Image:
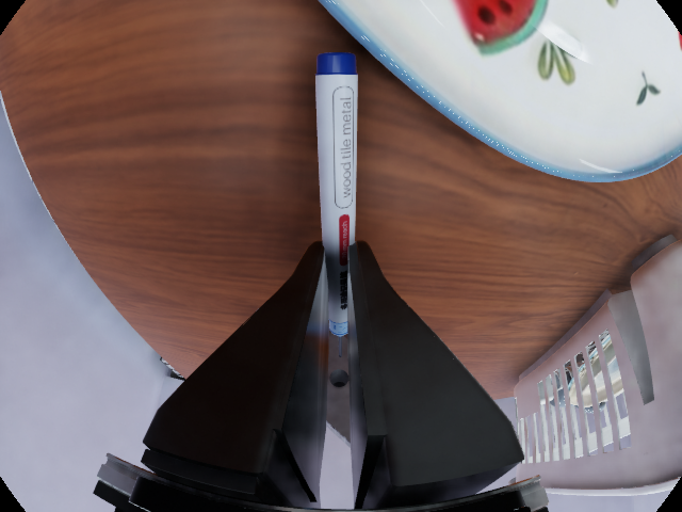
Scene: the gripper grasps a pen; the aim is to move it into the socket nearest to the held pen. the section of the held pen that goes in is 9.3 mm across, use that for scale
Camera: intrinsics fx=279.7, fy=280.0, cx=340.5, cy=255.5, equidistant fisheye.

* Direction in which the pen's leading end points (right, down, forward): [0.01, 0.80, 0.59]
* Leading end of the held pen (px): [340, 356]
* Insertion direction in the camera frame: [0.00, 0.66, 0.75]
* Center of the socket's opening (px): [339, 378]
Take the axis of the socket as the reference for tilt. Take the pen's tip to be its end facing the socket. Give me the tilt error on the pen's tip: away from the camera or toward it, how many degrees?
Toward the camera, 12°
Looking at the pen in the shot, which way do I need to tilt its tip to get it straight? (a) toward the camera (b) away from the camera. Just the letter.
b
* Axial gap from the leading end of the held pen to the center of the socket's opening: 26.5 mm
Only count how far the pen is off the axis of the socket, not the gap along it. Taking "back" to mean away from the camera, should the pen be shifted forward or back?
forward
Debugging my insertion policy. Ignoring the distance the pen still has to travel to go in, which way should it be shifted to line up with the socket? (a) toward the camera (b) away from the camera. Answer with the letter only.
a
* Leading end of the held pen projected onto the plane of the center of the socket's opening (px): [340, 372]
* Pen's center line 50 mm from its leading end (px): [339, 283]
